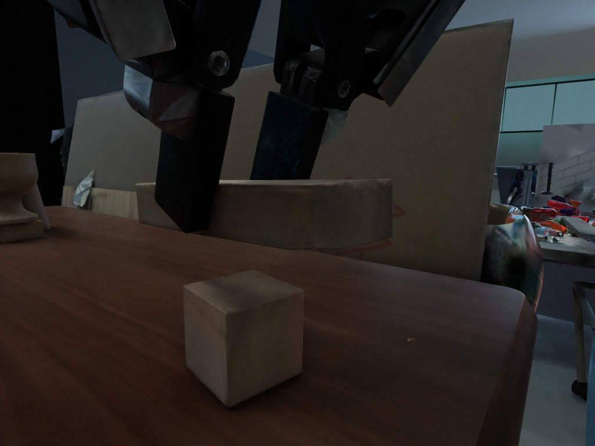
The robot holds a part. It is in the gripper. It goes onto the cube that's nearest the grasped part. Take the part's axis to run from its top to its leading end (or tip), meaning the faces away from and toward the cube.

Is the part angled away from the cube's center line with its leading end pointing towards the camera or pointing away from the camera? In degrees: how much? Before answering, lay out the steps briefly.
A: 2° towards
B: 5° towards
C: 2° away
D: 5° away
If it were straight, the part would be seen about 79° from end-on
It's seen about 81° from end-on
Its top leans 81 - 79 = 2° away from the camera, so its leading end points towards the camera
So: A
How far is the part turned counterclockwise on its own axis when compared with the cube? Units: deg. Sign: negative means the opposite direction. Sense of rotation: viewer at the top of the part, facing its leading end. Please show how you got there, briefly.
Across its leading end, its midline runs from [199, 236] to [277, 223]
Matched to the cube, that would run from [197, 235] to [279, 223]
So it's rolled about 3° counterclockwise
So: 3
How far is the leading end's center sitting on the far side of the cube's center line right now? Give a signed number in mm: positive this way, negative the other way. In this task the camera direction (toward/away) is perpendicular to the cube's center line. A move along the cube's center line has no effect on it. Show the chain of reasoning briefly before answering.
Leading end at [241, 229], cube at [242, 287]
Gap along the axis ≈ 19.1 mm
Pushed straight on, it lands at [242, 287]
Its miss has a component of 0.8 px towards the camera
Scale that way ≈ 1.06 px/mm
Offset = 0.8 / 1.06 = 0.8 mm
So: -0.8
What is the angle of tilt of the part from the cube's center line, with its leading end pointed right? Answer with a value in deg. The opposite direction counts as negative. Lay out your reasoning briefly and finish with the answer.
Leading end at [241, 229]
10 mm back along its center line: [239, 197]
If it were straight, that would be at [241, 197]
The difference has a component of 1.3 px left
At about 3.3 px/mm, that's 1.3 / 3.3 = 0.4 mm
Its top leans asin(0.4 / 10) = 2° that way, so its leading end points right
So: 2
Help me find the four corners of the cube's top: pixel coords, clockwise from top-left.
[180, 284], [254, 268], [306, 289], [226, 313]
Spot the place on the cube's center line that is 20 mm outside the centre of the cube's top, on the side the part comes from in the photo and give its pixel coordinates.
[241, 225]
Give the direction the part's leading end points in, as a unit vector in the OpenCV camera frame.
[0.03, 0.99, 0.14]
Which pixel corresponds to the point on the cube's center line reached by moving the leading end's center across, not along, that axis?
[241, 228]
